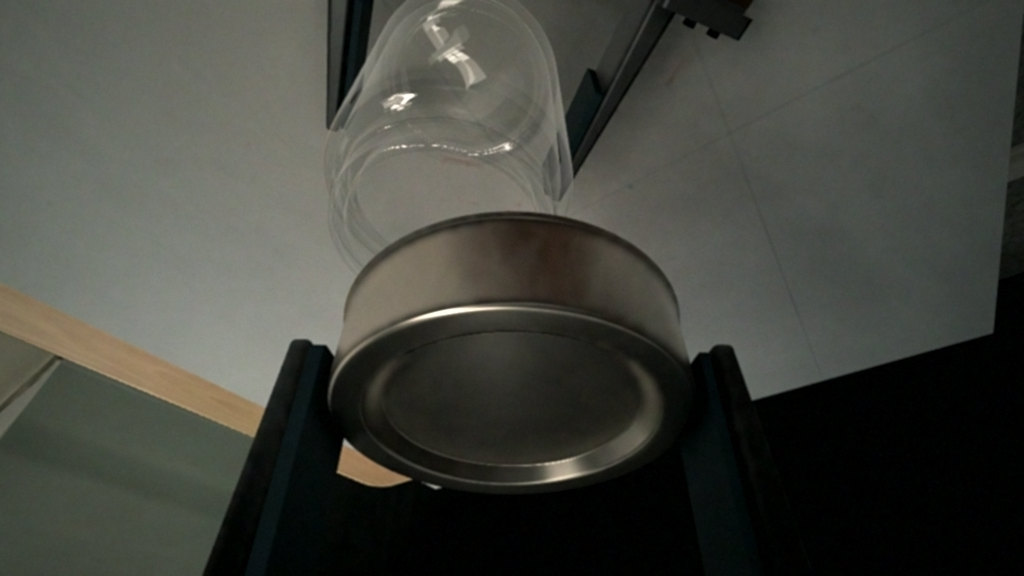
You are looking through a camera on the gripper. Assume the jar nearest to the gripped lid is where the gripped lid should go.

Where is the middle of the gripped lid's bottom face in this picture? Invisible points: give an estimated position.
[511, 342]

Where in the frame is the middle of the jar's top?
[442, 242]

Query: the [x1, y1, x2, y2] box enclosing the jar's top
[326, 140, 553, 314]

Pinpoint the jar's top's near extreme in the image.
[443, 139]

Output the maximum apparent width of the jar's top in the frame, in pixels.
230 px

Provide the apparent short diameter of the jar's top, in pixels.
172 px

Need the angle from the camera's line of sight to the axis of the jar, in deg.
41.5°

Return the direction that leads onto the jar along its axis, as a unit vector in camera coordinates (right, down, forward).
[0.00, -0.72, 0.69]

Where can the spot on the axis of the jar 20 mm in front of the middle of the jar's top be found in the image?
[434, 296]

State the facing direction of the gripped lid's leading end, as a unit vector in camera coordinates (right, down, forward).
[0.00, -0.71, 0.70]

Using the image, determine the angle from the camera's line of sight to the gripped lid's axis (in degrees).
51.9°

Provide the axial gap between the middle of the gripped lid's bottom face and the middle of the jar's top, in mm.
32 mm

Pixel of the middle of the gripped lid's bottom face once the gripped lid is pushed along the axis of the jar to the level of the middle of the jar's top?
[511, 247]

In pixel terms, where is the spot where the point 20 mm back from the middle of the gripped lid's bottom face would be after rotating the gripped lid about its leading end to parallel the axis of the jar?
[511, 424]

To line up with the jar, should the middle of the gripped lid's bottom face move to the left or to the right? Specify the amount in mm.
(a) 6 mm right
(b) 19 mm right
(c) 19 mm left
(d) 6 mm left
c

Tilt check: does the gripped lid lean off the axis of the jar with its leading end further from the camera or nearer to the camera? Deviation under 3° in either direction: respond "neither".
neither
